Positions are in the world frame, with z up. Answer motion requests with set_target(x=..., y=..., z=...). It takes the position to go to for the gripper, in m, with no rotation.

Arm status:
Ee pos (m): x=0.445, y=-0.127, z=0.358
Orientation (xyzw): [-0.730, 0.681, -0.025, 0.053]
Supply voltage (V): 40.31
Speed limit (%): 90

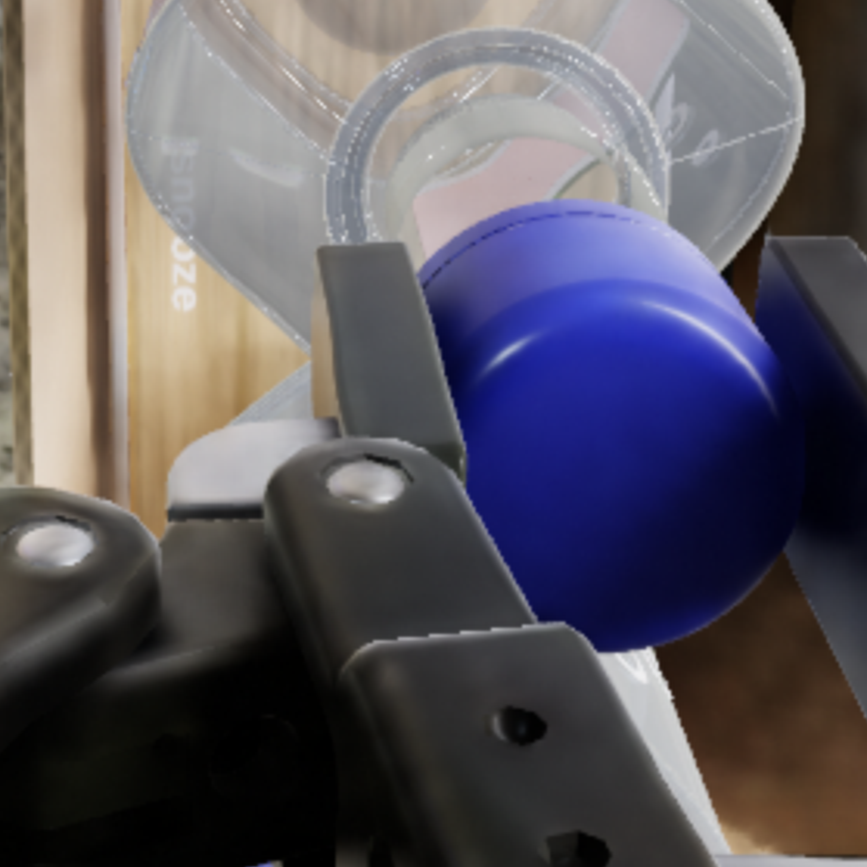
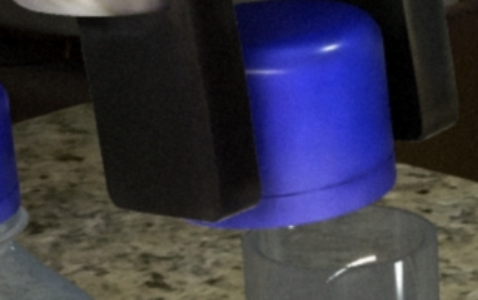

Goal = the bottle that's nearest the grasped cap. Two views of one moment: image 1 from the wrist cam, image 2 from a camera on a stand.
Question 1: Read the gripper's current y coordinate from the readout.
-0.127
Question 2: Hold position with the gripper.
set_target(x=0.445, y=-0.127, z=0.358)
